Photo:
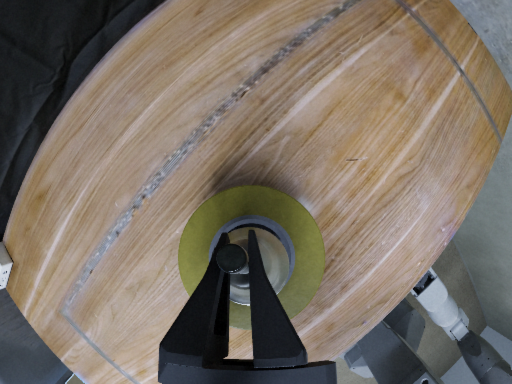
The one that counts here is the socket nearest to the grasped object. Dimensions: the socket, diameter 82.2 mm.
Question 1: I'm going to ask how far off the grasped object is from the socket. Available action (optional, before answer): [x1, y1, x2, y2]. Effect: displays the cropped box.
[170, 170, 330, 330]
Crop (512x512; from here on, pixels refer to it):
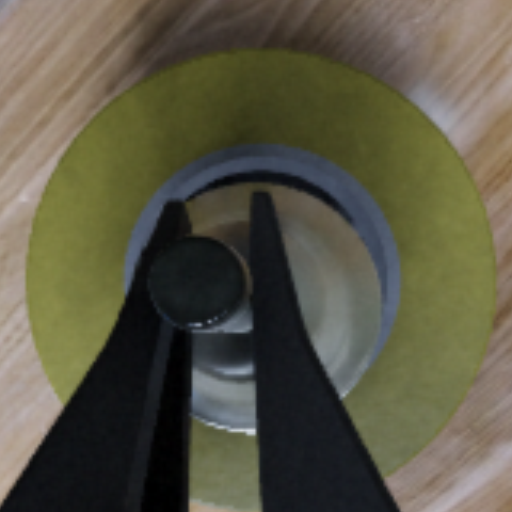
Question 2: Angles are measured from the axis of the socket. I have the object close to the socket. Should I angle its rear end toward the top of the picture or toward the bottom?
Bottom
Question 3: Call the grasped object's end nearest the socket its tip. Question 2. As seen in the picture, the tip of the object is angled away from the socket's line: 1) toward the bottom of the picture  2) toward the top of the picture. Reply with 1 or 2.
1
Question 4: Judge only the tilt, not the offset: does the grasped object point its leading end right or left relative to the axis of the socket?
Right
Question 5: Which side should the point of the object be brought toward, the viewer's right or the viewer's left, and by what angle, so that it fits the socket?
The viewer's left, 4.5°
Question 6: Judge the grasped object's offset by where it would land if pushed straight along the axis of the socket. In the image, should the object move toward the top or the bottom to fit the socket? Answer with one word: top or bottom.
top
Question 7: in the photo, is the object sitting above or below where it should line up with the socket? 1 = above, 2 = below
2
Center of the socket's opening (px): x=262, y=279
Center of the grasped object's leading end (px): x=253, y=307
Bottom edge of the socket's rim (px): x=262, y=403
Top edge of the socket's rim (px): x=263, y=156
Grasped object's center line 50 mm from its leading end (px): x=239, y=301
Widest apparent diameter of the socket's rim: 250 px
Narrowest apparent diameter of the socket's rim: 245 px
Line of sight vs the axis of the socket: 1.2 degrees
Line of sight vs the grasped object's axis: 4.3 degrees
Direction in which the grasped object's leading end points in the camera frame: [0.04, 0.34, 0.94]
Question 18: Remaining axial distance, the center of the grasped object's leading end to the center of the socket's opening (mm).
Can't tell exactly from nearly end-on: about 10 to 35 mm. A side view would settle it.
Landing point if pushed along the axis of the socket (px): x=253, y=305
